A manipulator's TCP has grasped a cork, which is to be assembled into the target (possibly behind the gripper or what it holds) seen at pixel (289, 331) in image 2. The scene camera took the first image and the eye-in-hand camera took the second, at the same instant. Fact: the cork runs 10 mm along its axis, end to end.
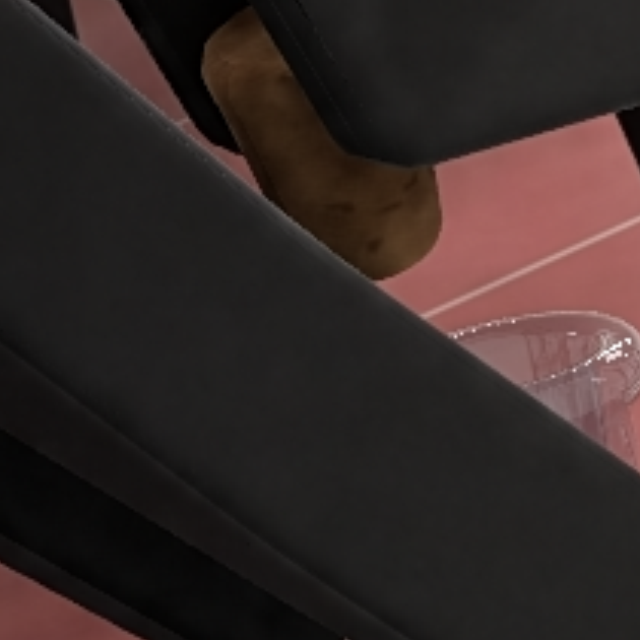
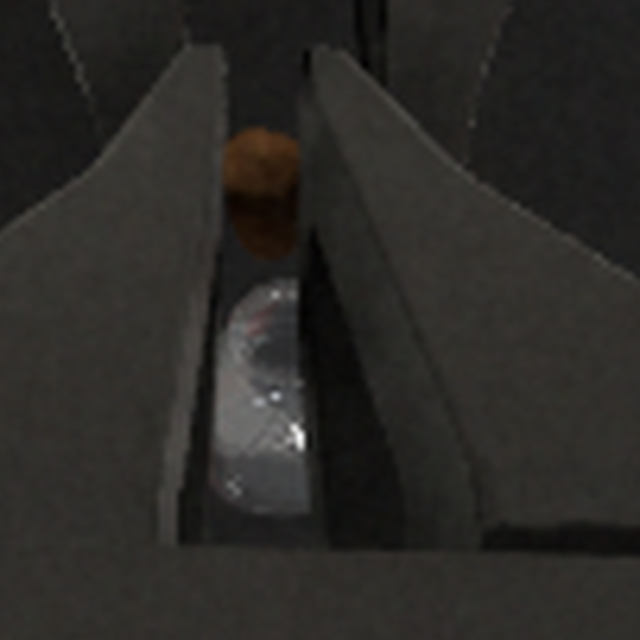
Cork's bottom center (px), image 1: (374, 259)
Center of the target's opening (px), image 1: (505, 356)
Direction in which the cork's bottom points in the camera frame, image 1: [0.21, 0.83, 0.51]
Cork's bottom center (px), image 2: (273, 239)
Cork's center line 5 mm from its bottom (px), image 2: (264, 201)
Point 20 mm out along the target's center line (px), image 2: (290, 196)
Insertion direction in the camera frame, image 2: [0.05, 0.61, 0.79]
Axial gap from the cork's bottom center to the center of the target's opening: 6 mm
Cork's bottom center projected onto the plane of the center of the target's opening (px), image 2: (273, 277)
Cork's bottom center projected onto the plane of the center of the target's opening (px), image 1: (413, 412)
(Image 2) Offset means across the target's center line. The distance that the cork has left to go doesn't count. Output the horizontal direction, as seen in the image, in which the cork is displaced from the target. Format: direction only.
left
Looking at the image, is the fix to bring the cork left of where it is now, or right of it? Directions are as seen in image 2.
The fix is to bring it right.
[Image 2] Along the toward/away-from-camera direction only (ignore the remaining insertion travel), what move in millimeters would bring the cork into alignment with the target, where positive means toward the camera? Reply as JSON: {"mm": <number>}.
{"mm": 5}
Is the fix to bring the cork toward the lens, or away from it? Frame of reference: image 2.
Toward the lens, 5 mm.
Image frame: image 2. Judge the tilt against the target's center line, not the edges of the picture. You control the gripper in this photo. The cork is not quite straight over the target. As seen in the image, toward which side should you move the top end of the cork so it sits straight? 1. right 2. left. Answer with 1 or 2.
1
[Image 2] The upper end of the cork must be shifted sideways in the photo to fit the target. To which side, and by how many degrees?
Right, 8°
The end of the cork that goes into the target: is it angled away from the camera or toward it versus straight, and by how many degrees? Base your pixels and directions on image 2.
Toward the camera, 6°
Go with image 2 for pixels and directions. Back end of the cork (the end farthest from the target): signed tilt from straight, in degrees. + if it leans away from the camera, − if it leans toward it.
6°
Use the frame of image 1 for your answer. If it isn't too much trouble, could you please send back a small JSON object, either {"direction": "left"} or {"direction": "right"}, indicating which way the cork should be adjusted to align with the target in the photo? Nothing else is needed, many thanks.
{"direction": "right"}
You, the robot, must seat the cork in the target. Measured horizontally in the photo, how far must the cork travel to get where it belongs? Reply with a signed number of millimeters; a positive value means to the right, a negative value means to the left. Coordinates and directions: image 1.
+4 mm
